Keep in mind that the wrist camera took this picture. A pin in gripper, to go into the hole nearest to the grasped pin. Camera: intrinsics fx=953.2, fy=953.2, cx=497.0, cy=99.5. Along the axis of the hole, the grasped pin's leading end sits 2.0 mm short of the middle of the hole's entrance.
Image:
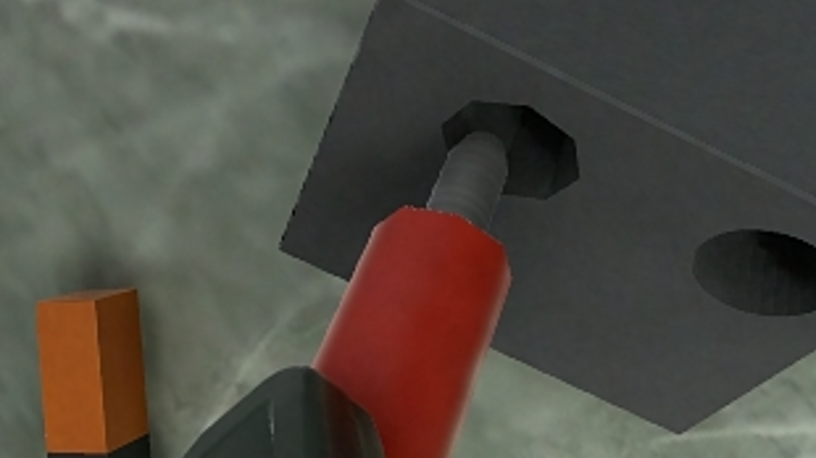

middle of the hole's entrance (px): [510, 152]
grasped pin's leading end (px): [486, 142]
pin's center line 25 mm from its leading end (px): [397, 370]
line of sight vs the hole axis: 51.1°
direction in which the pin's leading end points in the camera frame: [0.28, -0.71, 0.65]
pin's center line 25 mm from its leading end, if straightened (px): [399, 367]
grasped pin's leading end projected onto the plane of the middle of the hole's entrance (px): [492, 127]
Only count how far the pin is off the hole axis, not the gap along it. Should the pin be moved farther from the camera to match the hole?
Yes
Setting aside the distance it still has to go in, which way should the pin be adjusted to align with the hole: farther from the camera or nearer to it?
Farther
